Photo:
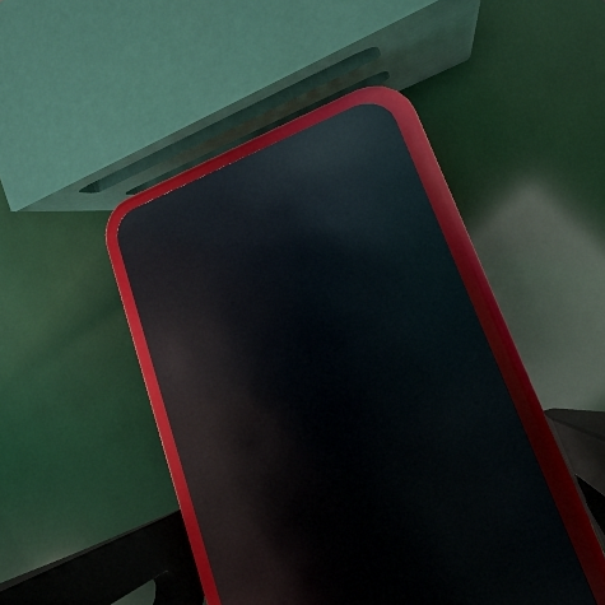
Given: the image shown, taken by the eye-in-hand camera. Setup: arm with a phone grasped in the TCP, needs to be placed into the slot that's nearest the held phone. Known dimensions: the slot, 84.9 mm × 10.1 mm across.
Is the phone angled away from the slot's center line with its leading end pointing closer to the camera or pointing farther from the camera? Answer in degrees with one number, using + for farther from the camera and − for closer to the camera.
7
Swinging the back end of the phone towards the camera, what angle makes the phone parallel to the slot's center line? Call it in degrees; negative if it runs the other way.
-7
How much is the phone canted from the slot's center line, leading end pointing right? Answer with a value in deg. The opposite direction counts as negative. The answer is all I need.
1
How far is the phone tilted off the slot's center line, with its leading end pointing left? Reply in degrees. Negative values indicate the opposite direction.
-1
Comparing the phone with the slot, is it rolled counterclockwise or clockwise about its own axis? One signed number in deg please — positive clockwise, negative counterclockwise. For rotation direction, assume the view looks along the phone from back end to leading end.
2
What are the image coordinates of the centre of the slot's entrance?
(216, 129)
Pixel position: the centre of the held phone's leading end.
(237, 149)
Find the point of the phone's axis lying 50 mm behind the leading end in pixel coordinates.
(304, 345)
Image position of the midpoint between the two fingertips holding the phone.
(360, 491)
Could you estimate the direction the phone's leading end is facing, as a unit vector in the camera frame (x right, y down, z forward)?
[-0.32, -0.93, 0.19]
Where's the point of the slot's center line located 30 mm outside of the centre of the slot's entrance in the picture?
(258, 242)
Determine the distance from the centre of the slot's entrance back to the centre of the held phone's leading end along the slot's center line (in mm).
6.7 mm
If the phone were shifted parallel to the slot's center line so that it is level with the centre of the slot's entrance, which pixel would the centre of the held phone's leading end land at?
(228, 124)
